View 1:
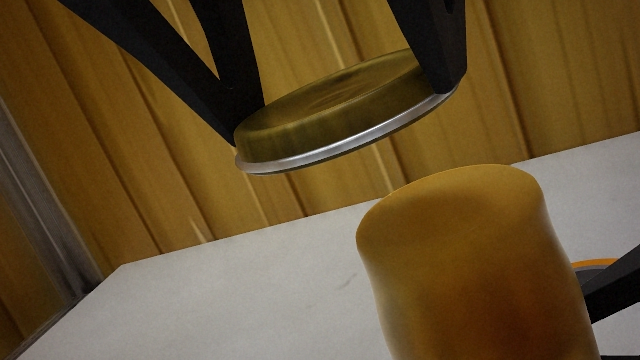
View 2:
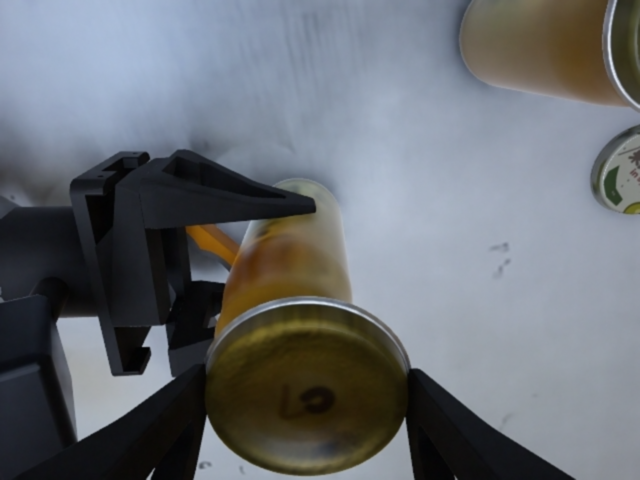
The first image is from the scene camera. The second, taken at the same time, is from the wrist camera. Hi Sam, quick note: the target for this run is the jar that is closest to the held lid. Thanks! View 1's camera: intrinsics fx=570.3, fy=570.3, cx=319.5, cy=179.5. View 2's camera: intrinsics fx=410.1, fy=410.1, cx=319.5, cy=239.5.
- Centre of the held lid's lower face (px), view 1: [347, 122]
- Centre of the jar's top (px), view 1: [439, 199]
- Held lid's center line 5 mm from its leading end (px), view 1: [340, 104]
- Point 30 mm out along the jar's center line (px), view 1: [404, 97]
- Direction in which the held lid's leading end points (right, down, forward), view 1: [0.38, 0.88, 0.28]
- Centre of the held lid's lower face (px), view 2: [307, 382]
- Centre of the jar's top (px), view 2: [282, 351]
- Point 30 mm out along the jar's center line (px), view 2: [274, 416]
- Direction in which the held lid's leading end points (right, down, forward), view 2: [-0.01, -0.39, 0.92]
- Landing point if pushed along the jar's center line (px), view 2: [309, 318]
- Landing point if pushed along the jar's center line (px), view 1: [388, 230]
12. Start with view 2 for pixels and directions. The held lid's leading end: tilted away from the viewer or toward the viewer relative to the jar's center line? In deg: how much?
Away, 1.5°
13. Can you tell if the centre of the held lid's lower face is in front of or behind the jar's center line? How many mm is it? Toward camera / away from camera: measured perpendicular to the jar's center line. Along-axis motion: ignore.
In front, 15 mm
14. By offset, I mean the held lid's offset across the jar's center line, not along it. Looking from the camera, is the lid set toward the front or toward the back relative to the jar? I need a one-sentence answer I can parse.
It is set toward the front.
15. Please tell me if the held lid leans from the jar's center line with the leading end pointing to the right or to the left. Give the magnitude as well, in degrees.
Left, 0.6°
